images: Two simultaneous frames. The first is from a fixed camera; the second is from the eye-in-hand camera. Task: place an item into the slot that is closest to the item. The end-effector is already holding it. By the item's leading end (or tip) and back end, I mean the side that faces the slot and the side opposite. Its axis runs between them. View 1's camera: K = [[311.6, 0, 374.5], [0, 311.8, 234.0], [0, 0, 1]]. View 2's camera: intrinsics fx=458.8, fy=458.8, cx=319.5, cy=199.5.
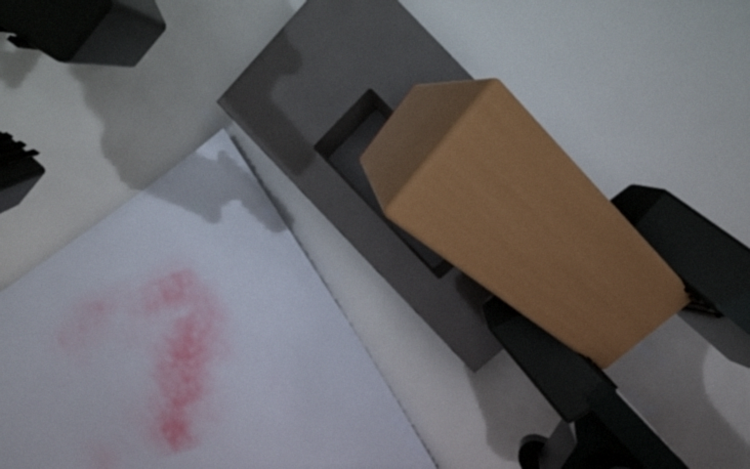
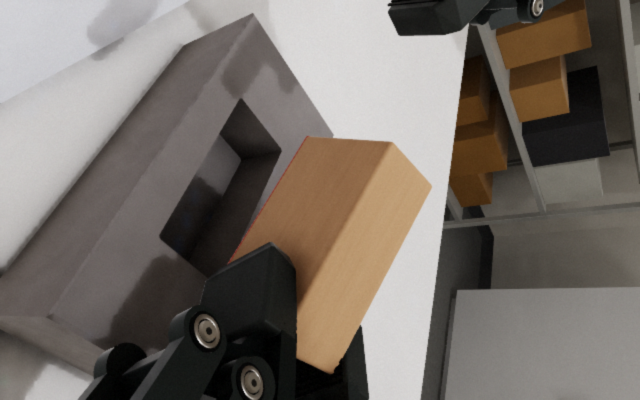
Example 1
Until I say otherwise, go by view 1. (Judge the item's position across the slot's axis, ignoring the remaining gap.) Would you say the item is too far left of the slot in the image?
No
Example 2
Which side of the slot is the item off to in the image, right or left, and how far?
Right, 12.9 mm
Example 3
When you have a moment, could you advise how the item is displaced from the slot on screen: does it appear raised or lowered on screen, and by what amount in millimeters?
Lowered, 3.4 mm
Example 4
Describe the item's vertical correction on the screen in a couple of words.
Move it up
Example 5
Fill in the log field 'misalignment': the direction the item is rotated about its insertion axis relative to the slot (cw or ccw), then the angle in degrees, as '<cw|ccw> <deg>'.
ccw 8
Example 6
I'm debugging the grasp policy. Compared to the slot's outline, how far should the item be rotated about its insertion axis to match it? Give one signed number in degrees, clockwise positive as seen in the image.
8°
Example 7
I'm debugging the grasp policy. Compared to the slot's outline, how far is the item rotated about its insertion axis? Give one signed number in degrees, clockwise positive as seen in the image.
-8°
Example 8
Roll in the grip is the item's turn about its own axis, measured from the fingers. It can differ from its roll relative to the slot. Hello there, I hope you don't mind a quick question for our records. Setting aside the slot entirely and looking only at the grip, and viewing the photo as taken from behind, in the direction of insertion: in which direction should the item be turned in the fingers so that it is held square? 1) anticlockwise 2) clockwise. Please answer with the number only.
2
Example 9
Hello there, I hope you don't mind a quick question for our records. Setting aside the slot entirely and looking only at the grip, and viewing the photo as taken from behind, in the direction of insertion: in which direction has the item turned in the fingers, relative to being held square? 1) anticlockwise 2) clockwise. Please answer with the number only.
1
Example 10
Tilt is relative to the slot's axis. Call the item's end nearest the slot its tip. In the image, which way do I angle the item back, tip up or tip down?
Tip down
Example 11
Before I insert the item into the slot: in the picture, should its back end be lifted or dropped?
Lifted
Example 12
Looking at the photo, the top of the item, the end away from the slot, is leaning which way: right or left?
right
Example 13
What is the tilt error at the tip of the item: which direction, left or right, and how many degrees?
Left, 13°
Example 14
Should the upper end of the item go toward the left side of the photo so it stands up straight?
Yes
